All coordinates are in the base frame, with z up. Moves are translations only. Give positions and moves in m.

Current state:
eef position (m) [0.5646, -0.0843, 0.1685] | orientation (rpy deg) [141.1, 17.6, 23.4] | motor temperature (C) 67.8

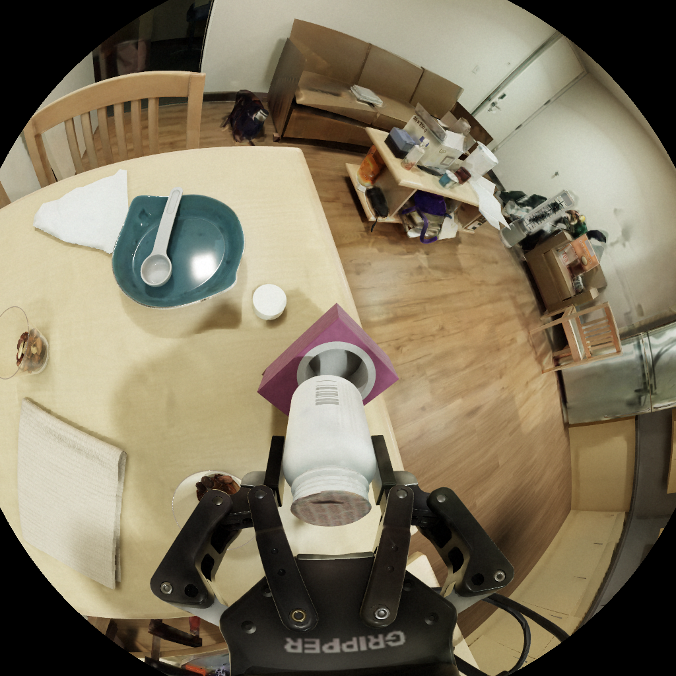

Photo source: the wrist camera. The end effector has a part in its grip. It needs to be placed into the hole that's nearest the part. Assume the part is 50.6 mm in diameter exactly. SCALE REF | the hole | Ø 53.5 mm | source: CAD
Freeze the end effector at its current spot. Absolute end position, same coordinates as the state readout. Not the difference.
[0.5646, -0.0843, 0.1685]
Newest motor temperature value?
67.8 C
